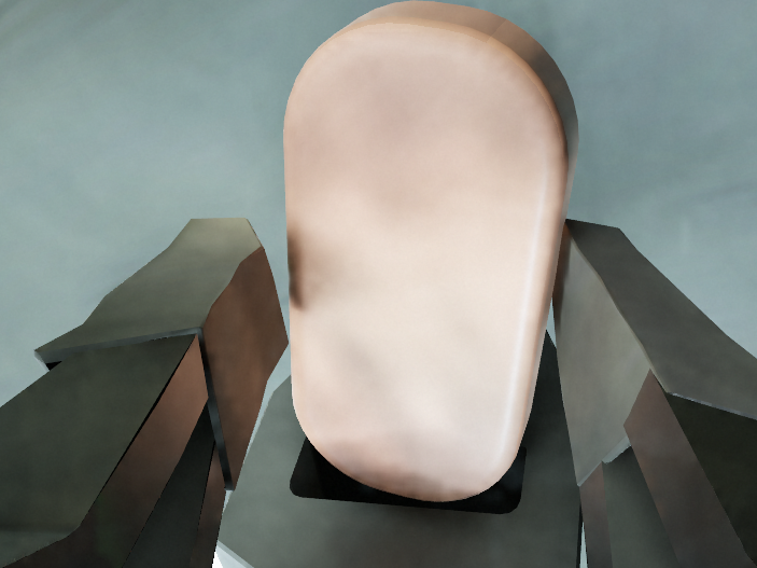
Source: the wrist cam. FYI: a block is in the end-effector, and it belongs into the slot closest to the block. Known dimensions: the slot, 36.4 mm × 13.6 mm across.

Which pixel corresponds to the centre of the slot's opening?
(406, 471)
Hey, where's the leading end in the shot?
(404, 477)
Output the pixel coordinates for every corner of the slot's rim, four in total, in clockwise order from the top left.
(307, 431), (527, 446), (518, 515), (284, 495)
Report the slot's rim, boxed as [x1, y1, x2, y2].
[284, 431, 527, 515]
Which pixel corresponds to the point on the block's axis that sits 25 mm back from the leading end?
(414, 342)
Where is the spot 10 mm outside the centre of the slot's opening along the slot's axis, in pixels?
(399, 427)
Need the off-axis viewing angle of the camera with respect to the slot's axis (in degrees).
41
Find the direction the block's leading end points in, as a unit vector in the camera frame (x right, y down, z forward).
[-0.06, 0.79, 0.61]
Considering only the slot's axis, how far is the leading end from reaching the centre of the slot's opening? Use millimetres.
2 mm
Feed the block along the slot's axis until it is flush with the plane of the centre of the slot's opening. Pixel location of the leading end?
(405, 484)
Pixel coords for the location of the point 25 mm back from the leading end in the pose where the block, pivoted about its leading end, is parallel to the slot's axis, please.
(384, 357)
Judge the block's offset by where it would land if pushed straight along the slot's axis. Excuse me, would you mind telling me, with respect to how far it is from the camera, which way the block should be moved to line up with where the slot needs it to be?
Farther from the camera
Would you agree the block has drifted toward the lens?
Yes
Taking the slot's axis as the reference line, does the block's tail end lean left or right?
right
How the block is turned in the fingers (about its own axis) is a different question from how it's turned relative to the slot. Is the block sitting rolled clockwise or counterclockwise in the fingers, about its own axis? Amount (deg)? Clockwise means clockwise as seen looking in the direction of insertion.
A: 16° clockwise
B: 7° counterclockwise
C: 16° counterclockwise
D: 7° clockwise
A
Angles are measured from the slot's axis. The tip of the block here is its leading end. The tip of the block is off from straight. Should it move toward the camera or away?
away
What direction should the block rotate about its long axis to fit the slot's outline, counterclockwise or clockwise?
counterclockwise
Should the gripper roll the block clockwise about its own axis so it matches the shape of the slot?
no
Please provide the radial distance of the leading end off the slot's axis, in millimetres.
3
